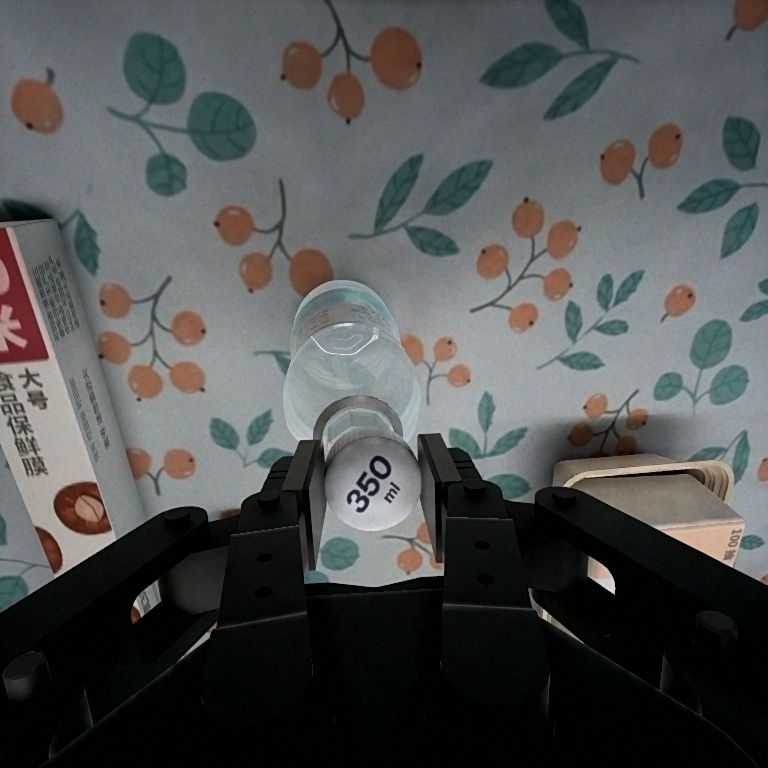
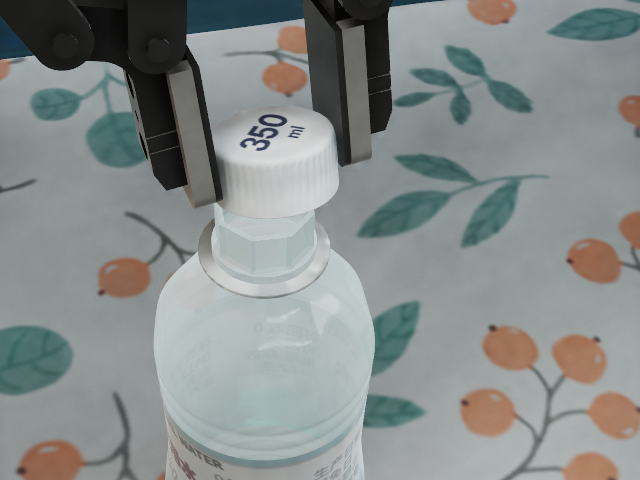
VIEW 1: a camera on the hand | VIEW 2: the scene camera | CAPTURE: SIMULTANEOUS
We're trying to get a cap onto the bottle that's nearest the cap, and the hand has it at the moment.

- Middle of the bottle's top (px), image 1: [361, 457]
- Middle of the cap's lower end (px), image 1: [370, 470]
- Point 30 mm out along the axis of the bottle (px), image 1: [368, 513]
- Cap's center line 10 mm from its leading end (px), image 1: [372, 480]
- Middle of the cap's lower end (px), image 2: [275, 187]
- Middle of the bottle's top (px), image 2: [263, 205]
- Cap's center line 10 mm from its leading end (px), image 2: [271, 149]
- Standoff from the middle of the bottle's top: 6.3 mm
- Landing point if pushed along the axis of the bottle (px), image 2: [275, 206]
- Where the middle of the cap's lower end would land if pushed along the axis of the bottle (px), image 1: [368, 460]

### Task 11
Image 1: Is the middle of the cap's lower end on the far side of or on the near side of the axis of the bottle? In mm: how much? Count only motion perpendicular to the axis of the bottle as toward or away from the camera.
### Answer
Far side, 1.5 mm

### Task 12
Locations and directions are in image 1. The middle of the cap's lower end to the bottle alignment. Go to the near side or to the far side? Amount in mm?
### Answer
Near side, 1.5 mm

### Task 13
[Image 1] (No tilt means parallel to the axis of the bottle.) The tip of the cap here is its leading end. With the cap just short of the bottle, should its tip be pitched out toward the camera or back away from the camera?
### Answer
Out toward the camera

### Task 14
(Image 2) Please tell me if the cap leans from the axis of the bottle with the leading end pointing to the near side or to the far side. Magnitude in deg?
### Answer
Near side, 14°

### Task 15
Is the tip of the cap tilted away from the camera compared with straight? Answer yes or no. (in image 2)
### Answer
no
